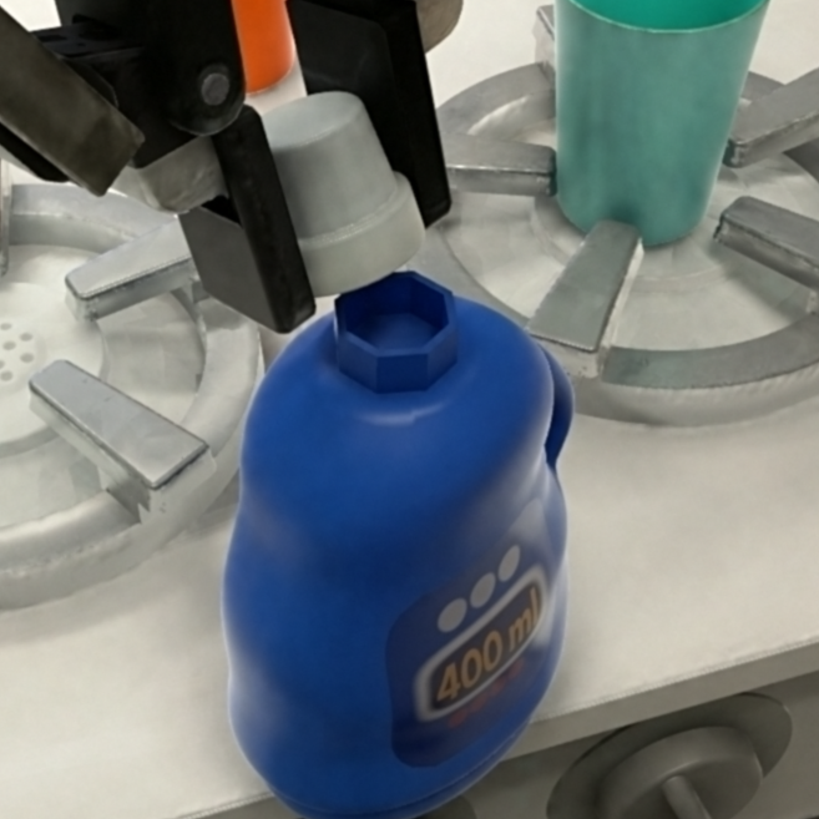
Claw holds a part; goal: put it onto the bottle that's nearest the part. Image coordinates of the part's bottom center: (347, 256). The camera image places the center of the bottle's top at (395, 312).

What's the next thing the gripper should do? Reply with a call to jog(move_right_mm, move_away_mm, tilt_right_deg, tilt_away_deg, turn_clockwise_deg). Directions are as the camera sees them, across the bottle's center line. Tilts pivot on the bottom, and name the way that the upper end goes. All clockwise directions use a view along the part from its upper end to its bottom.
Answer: jog(7.3, -4.4, 16, -17, 0)
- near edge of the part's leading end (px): (339, 295)
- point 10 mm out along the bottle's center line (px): (395, 264)
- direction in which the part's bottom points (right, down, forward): [0.33, 0.84, 0.42]
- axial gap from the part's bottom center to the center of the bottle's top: 0.78 cm
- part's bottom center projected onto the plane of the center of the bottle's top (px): (348, 293)
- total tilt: 23 deg
